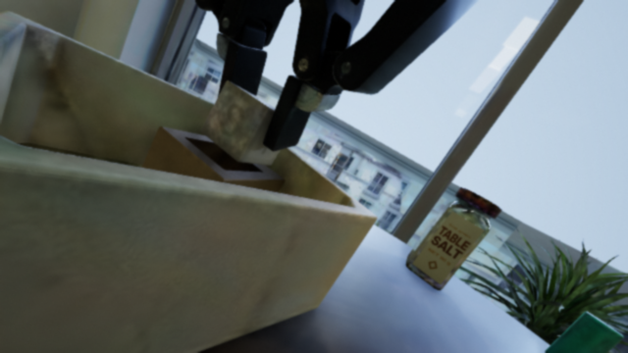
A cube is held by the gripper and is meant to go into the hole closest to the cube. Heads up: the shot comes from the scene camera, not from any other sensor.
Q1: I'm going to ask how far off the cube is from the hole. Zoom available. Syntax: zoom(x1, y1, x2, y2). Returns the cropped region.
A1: zoom(140, 20, 330, 210)
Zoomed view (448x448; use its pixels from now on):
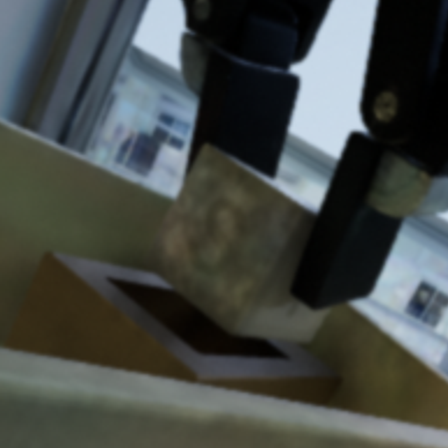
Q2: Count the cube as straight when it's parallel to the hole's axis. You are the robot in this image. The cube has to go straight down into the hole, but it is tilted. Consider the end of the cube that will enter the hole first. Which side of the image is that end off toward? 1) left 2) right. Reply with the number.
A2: 1
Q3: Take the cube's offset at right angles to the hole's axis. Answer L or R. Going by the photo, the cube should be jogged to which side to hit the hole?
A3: L
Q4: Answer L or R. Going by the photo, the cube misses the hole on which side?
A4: R
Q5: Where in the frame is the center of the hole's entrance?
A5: [204, 320]
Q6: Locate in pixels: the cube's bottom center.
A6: [230, 307]
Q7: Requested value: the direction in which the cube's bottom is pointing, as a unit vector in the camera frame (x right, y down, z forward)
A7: [-0.53, 0.83, 0.19]
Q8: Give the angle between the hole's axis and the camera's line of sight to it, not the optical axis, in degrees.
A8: 73°
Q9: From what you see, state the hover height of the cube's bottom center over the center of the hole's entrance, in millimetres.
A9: 5.3 mm
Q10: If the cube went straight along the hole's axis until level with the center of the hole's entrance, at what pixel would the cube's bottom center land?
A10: [220, 326]
